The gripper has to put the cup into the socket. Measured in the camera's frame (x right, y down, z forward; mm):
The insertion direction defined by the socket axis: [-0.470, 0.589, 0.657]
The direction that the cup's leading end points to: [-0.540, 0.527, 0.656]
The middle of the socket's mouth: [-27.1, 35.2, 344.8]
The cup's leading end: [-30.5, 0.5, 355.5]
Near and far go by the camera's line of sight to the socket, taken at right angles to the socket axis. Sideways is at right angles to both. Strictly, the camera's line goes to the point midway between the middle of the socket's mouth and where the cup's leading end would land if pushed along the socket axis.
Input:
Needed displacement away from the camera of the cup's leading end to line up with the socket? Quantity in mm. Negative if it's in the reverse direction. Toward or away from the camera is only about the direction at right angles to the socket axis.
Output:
-25.6
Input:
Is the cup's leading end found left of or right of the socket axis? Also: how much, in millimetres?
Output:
Left, 23.2 mm
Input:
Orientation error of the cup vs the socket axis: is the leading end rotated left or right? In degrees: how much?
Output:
Left, 5 deg
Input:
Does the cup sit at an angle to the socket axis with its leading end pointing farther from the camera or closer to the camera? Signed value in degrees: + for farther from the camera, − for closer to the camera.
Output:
0
